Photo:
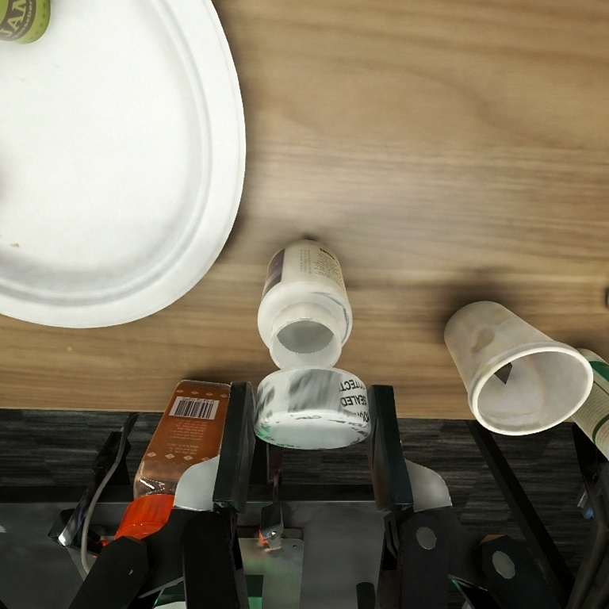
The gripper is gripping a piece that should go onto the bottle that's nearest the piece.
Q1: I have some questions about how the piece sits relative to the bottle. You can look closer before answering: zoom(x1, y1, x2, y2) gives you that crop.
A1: zoom(220, 260, 400, 440)
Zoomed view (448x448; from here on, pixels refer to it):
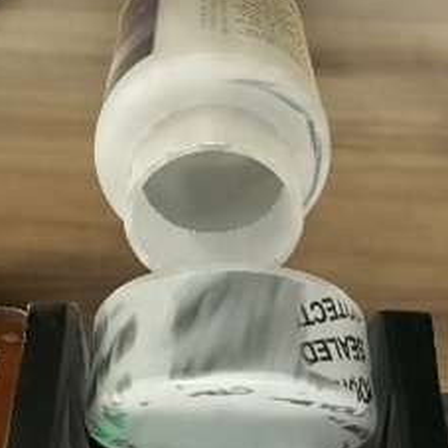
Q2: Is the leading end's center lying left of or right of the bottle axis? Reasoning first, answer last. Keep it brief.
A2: Leading end at [228, 319], bottle at [213, 220]
Gap along the axis ≈ 25.5 mm
Pushed straight on, it lands at [224, 218]
Its miss has a component of 11.1 px right
Scale that way ≈ 5.77 px/mm
Offset = 11.1 / 5.77 = 1.9 mm
Answer: right
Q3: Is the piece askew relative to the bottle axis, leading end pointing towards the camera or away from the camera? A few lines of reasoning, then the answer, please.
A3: Leading end at [228, 319]
10 mm back along its center line: [228, 387]
If it were straight, that would be at [230, 370]
The difference has a component of 21.6 px away from the camera
At about 5.29 px/mm, that's 21.6 / 5.29 = 4.1 mm
Its tail end leans asin(4.1 / 10) = 24° that way, so its leading end points towards the camera
Answer: towards
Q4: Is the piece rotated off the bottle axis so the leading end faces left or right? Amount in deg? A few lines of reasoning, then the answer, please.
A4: Leading end at [228, 319]
10 mm back along its center line: [228, 387]
If it were straight, that would be at [230, 370]
The difference has a component of 1.9 px left
At about 7.24 px/mm, that's 1.9 / 7.24 = 0.3 mm
Its tail end leans asin(0.3 / 10) = 2° that way, so its leading end points right
Answer: right, 2°
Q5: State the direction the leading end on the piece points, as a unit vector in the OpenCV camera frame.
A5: [0.01, -0.79, 0.61]
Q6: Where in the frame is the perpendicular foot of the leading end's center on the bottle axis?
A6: [215, 322]
